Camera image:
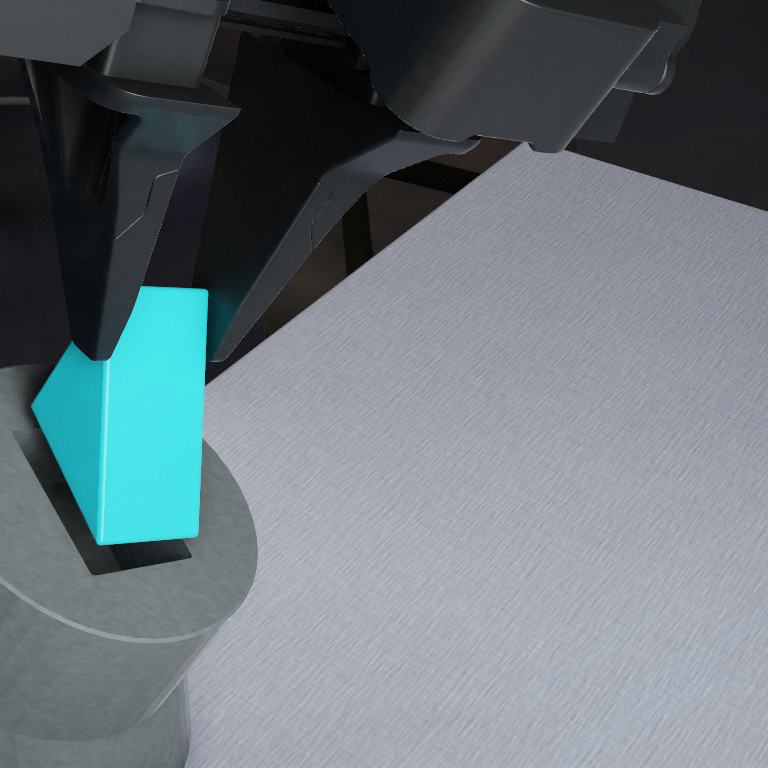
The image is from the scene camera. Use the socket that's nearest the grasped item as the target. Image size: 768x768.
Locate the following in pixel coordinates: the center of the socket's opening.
[102, 494]
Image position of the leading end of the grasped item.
[112, 472]
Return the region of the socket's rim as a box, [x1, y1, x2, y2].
[10, 420, 193, 576]
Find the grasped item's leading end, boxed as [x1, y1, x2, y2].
[27, 403, 197, 547]
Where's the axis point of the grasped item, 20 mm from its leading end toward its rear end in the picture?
[152, 417]
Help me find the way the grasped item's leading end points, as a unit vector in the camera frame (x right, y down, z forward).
[-0.53, 0.65, 0.54]
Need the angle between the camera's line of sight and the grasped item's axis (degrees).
50
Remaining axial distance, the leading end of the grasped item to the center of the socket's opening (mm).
3.2 mm
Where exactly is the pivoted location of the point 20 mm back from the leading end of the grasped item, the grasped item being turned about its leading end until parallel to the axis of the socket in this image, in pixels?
[150, 416]
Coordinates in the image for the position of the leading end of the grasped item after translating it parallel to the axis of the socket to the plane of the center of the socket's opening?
[106, 481]
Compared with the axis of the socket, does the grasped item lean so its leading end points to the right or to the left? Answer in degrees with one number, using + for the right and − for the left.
-1
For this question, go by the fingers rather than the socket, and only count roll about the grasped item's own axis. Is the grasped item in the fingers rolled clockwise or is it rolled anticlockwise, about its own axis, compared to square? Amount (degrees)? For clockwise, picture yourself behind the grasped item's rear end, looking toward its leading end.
1° anticlockwise
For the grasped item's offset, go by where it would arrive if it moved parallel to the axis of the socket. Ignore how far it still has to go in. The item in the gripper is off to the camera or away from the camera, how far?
Away from the camera, 4.7 mm.
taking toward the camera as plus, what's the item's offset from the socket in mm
-4.7 mm
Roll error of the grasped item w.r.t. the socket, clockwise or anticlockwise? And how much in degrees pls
4° clockwise
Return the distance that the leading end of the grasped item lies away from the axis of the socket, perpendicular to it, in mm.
4.8
